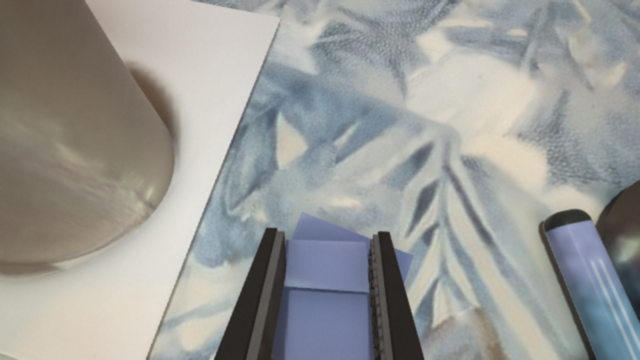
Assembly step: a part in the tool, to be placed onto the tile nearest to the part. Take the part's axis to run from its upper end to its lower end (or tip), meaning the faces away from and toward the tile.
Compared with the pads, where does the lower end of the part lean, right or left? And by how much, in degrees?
Hard to tell from this view: probably between 22.0 degrees left and 12.0 degrees right. I'd look again from closer, or from another side.
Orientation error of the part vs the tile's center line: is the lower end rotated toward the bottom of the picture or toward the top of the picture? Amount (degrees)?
Unclear from this view: somewhere between 10.0 degrees up and 23.0 degrees down. I'd look again from closer, or from another side.
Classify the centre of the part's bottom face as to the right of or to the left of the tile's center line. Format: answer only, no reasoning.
Left
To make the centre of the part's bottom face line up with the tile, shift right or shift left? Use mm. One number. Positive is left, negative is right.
-2.5
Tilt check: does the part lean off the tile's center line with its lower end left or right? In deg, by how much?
Can't tell exactly from this view: probably between 13.0 degrees left and 22.0 degrees right. A closer look or another angle would help.
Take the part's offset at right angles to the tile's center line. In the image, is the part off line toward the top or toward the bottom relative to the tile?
Toward the top
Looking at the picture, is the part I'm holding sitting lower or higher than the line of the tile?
higher
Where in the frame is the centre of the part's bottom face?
[327, 266]
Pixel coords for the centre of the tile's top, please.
[334, 297]
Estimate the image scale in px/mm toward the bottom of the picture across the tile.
2.4
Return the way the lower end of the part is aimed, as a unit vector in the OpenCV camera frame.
[0.04, 0.33, 0.94]
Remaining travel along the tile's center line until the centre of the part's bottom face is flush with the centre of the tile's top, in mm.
Unclear when looking along the axis: probably 7 to 26 mm. A look from the side would help.
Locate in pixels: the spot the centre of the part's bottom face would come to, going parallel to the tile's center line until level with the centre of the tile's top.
[328, 269]
